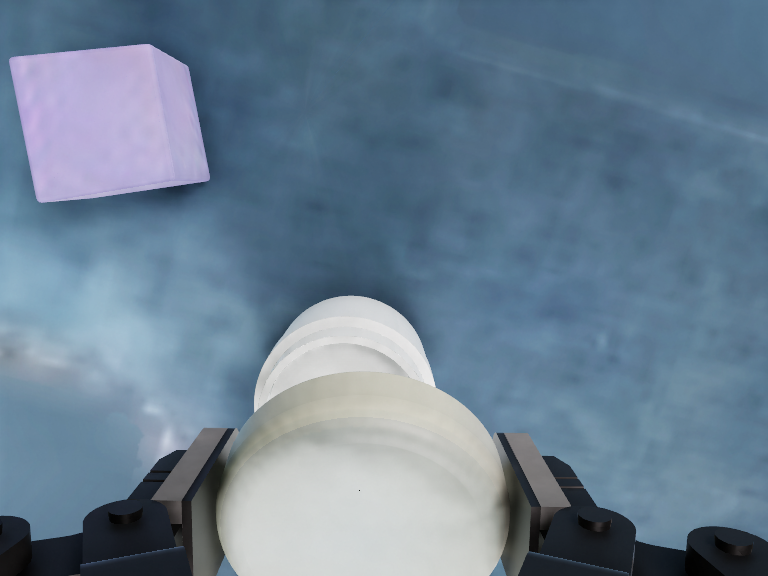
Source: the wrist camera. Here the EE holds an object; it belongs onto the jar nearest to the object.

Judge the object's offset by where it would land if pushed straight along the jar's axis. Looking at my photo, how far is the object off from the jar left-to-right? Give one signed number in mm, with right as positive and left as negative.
+6.0 mm

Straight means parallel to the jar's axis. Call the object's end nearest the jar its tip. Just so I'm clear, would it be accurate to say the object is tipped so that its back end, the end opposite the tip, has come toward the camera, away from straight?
No

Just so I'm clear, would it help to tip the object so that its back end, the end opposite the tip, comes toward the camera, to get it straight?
Yes

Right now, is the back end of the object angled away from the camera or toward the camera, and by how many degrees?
Away from the camera, 16 degrees
